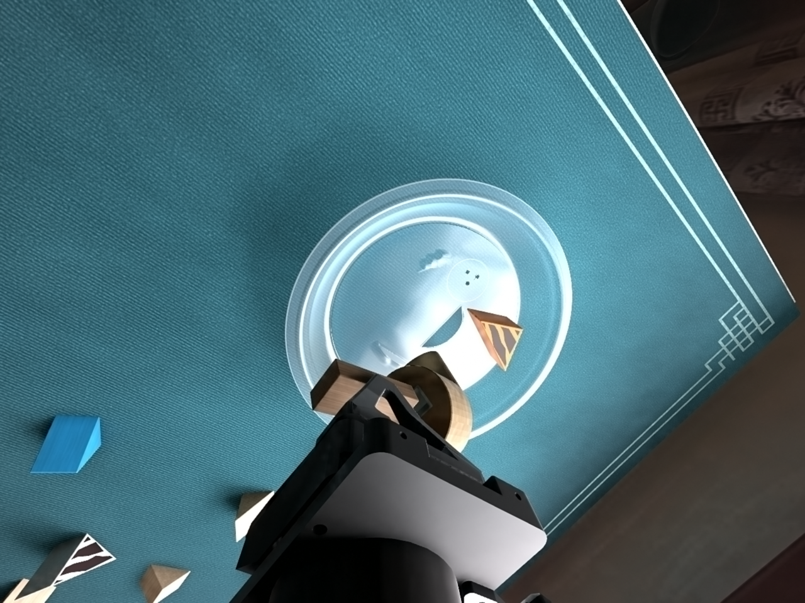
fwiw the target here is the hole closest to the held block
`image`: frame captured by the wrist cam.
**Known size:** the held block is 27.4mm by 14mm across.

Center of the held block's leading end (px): (402, 407)
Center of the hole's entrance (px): (407, 411)
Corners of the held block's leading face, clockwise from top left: (411, 385), (419, 401), (393, 430), (387, 414)
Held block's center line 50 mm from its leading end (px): (337, 388)
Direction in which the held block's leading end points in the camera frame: [0.73, 0.40, 0.54]
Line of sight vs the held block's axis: 50°
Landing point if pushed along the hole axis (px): (407, 409)

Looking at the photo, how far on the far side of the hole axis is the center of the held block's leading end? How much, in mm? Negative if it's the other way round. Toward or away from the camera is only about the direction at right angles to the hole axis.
0.2

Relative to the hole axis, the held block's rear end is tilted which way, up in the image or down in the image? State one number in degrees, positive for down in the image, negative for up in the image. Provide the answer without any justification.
-1

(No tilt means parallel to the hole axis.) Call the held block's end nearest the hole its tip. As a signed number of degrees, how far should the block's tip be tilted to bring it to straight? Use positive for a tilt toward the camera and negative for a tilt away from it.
-19°

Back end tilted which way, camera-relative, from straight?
Away from the camera.
